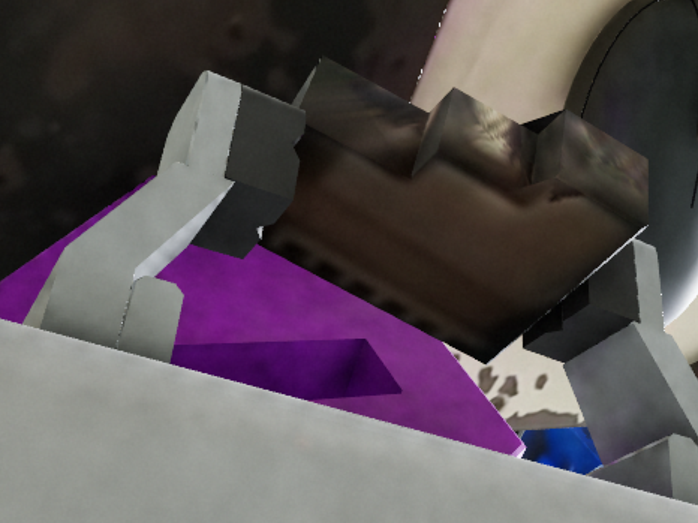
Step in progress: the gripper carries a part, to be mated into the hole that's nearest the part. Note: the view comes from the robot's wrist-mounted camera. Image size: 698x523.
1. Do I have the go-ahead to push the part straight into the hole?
No. Tilt the part's back end 14° to the left and 18° away from the viewer, pivoting on its leading end. Twist it 31° anticlockwise, as seen from its back end. Move the part 11.1 mm to the left and 5.0 mm away from the viewer. Then slide it straight in.
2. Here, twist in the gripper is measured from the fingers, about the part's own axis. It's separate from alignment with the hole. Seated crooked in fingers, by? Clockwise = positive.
+13°
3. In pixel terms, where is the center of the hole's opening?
[265, 371]
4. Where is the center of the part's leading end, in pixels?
[369, 266]
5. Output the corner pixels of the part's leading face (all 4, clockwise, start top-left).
[252, 164], [497, 299], [486, 369], [221, 229]
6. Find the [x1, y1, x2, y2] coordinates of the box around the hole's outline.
[112, 338, 404, 412]
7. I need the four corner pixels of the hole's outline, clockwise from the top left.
[112, 347], [365, 338], [404, 393], [138, 412]
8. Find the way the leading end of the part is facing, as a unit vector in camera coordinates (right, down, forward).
[-0.52, 0.60, 0.61]
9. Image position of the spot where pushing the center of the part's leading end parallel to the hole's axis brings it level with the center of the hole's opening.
[319, 406]
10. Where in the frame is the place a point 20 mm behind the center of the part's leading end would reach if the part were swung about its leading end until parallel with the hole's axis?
[407, 159]
